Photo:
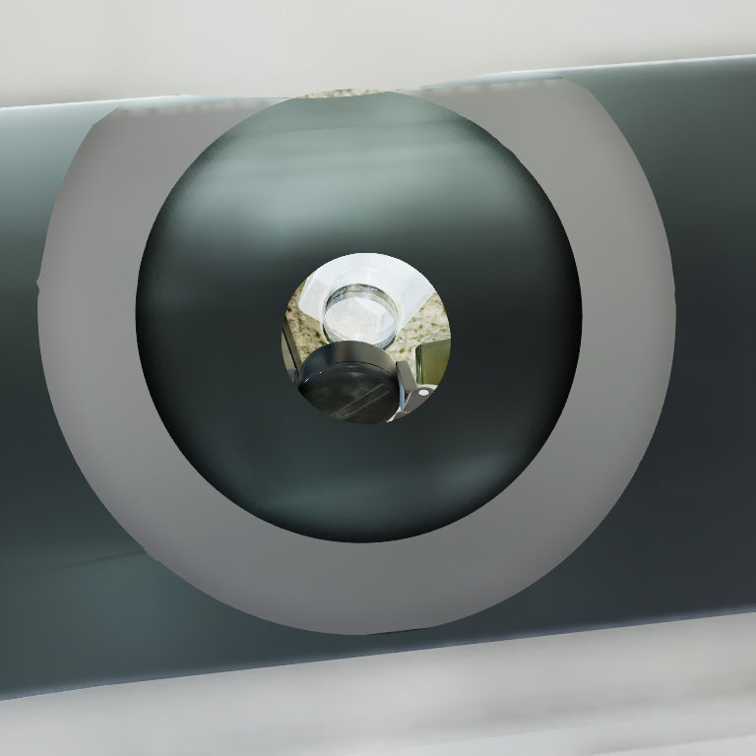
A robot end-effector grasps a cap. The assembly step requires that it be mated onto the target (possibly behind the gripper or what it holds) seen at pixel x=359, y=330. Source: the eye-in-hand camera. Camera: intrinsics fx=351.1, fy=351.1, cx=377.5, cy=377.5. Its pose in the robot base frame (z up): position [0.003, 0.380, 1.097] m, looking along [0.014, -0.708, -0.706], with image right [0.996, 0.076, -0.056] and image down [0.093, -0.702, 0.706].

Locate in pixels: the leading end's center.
[349, 377]

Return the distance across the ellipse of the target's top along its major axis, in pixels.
80 px

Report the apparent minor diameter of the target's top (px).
63 px

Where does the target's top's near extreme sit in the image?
[364, 296]

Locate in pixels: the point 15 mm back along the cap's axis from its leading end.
[349, 397]

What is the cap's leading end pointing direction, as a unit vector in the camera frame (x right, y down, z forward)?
[-0.08, -0.72, 0.69]

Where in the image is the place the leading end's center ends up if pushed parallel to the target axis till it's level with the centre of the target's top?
[355, 338]

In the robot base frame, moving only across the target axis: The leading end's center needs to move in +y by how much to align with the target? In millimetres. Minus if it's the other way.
+7

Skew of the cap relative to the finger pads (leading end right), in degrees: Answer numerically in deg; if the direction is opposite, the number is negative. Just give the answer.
0

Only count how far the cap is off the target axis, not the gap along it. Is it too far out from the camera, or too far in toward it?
Too far out from the camera, 7 mm.

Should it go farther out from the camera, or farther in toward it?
Farther in toward the camera, 7 mm.

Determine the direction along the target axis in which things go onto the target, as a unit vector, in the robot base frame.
[0.00, 0.00, -1.00]

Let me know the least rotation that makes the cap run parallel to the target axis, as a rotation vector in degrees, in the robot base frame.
[-1, -8, 0]

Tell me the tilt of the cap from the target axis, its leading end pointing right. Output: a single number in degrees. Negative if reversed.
-8

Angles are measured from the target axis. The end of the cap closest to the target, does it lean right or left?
It leans left.

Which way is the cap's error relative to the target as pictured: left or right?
Left

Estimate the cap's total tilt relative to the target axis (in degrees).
8°
